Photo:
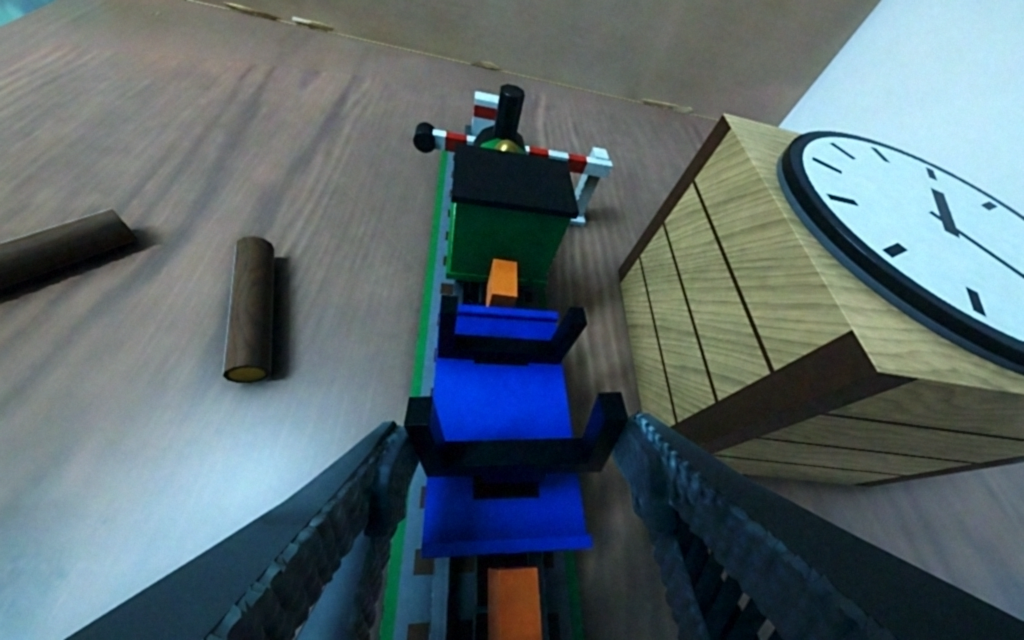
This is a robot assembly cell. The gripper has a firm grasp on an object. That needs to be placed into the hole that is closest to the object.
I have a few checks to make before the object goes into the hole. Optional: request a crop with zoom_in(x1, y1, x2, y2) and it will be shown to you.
zoom_in(430, 370, 620, 560)
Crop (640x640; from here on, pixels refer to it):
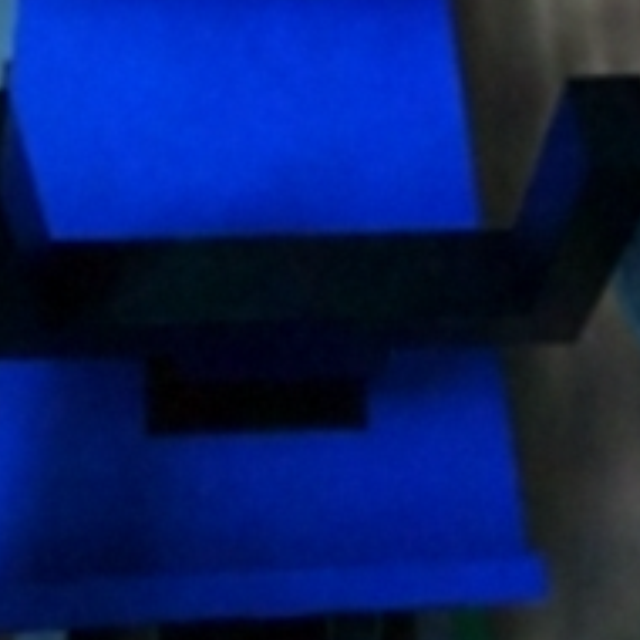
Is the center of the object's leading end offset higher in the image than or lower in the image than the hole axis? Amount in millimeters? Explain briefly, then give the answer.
Leading end at [282, 345], hole at [256, 371]
Gap along the axis ≈ 12.0 mm
Pushed straight in, it lands at [259, 367]
Its miss has a component of 4.4 px toward the top of the picture
Scale that way ≈ 10.08 px/mm
Offset = 4.4 / 10.08 = 0.4 mm
Final answer: 0.4 mm higher
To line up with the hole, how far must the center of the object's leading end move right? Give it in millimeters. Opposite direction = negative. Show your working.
Leading end at [282, 345], hole at [256, 371]
Gap along the axis ≈ 12.0 mm
Pushed straight in, it lands at [259, 367]
Its miss has a component of 3.1 px right
Scale that way ≈ 9.15 px/mm
Offset = 3.1 / 9.15 = 0.3 mm
Final answer: -0.3
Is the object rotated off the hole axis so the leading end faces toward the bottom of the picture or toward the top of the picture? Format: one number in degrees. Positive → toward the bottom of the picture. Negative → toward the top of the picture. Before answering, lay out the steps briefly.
Leading end at [282, 345]
30 mm back along its center line: [288, 208]
If it were straight, that would be at [360, 271]
The difference has a component of 61.7 px toward the top of the picture
At about 12.79 px/mm, that's 61.7 / 12.79 = 4.8 mm
Its rear end leans asin(4.8 / 30) = 9° that way, so its leading end points toward the bottom of the picture
Final answer: 9
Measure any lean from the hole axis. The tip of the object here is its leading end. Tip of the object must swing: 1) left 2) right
1
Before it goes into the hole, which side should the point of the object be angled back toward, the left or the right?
It should be angled back toward the left.
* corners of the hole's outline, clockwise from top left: [155, 324], [350, 322], [358, 419], [154, 425]
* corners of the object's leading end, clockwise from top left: [185, 311], [375, 305], [382, 381], [183, 387]
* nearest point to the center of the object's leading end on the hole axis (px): [279, 350]
